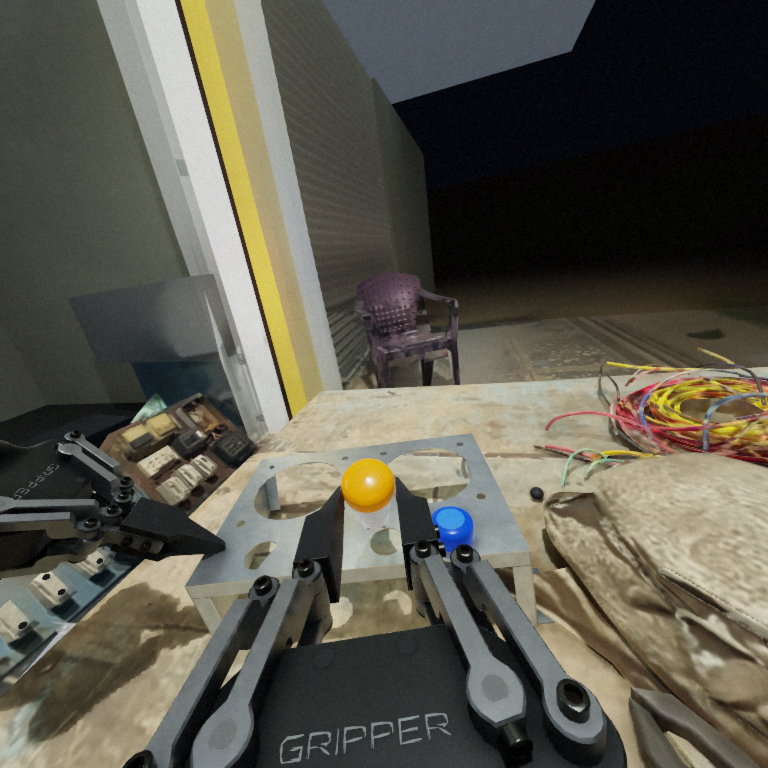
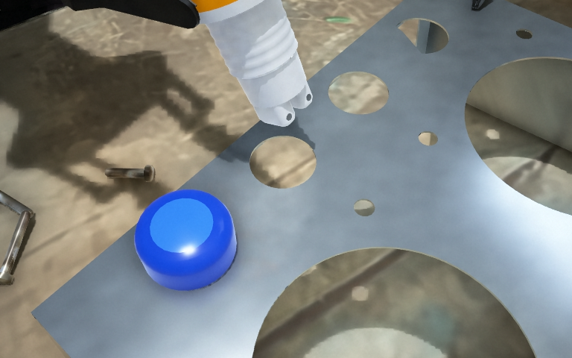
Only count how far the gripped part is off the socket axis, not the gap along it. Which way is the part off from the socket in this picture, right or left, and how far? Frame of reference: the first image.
Left, 4.3 mm
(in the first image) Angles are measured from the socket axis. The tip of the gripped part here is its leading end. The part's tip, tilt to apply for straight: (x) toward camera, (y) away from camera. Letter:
x
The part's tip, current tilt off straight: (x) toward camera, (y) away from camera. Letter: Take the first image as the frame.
y
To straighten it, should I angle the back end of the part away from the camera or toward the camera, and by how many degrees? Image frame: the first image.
Away from the camera, 24 degrees
